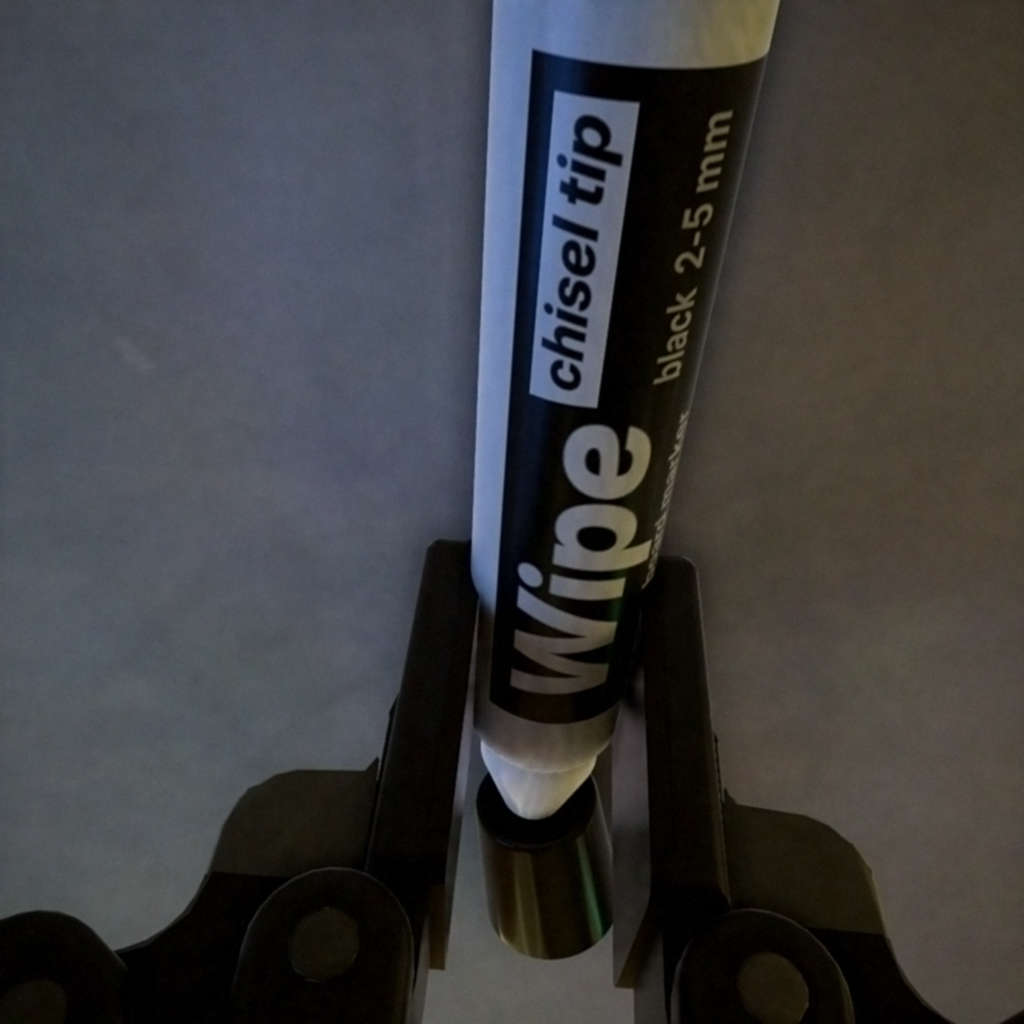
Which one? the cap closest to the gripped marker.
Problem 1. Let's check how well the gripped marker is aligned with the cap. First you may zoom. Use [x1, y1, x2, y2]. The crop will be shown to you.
[250, 440, 760, 950]
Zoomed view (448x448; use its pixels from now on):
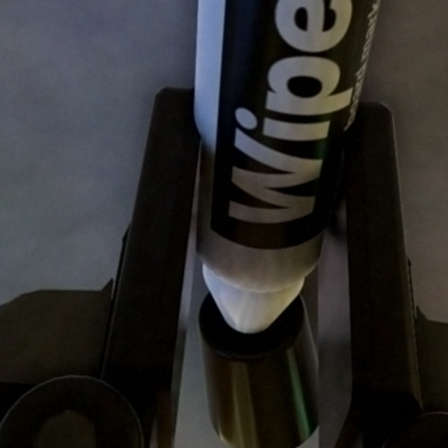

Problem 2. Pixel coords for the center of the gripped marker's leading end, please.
[248, 309]

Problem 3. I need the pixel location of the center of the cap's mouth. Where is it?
[251, 312]

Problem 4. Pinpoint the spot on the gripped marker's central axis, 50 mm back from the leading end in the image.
[282, 45]

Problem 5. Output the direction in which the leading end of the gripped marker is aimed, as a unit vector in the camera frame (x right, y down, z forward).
[-0.06, 0.77, 0.63]

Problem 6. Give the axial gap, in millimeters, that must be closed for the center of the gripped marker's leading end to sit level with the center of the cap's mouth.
2 mm

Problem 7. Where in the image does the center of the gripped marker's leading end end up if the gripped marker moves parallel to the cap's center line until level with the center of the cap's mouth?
[249, 316]

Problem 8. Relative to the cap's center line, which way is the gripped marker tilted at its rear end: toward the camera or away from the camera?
toward

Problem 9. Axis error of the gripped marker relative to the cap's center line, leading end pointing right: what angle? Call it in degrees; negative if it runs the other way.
-9.8

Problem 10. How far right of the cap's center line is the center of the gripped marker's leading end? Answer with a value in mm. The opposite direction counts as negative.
0

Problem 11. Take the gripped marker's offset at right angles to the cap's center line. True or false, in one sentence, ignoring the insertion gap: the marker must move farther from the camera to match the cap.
True, it must move farther from the camera.

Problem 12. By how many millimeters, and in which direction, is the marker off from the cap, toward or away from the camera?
1 mm toward the camera
